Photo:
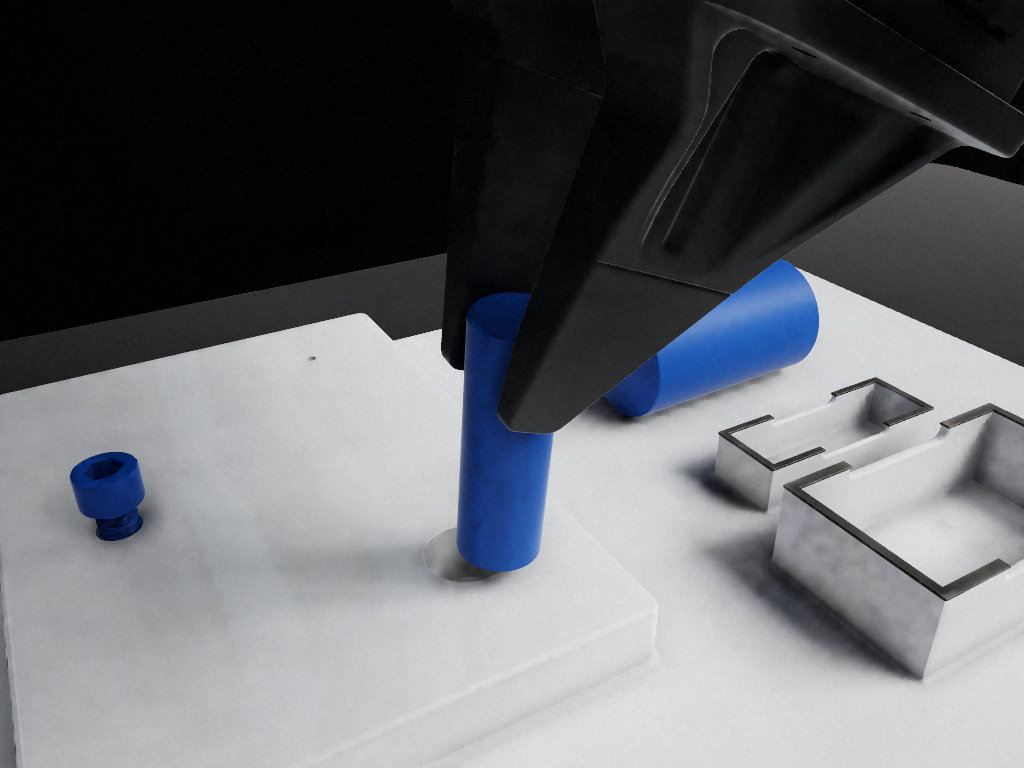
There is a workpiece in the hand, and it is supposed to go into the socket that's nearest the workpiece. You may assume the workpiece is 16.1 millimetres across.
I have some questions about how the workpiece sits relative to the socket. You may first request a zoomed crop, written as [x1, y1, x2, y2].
[270, 170, 800, 700]
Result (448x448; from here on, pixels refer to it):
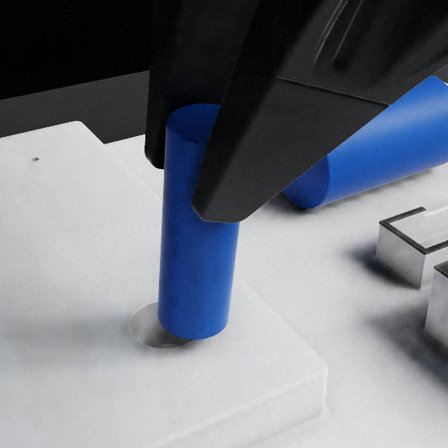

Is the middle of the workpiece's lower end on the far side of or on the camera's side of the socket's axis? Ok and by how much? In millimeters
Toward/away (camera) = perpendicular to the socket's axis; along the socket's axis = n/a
Camera's side, 4 mm

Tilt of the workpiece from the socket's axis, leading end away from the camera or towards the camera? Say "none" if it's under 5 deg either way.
none

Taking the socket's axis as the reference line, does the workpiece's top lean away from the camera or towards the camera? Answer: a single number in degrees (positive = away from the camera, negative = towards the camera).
-4

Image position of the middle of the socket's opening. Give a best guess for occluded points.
[166, 323]

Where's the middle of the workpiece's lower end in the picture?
[193, 315]

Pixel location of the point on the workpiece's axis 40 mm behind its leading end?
[205, 164]

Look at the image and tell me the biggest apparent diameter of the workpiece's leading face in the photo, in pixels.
71 px

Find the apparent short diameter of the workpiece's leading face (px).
49 px

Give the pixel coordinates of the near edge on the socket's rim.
[166, 347]

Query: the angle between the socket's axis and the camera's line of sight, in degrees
50 deg

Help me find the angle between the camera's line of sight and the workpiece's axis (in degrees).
47 deg

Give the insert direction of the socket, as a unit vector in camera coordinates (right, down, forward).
[0.01, 0.87, 0.49]

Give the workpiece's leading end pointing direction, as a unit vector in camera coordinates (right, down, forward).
[-0.07, 0.84, 0.54]

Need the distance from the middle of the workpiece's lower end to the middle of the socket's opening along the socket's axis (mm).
5 mm

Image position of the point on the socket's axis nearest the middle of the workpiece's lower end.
[165, 304]

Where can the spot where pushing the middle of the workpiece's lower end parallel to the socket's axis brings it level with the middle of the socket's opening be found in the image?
[193, 334]

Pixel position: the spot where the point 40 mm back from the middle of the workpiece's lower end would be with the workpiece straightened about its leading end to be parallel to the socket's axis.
[189, 158]
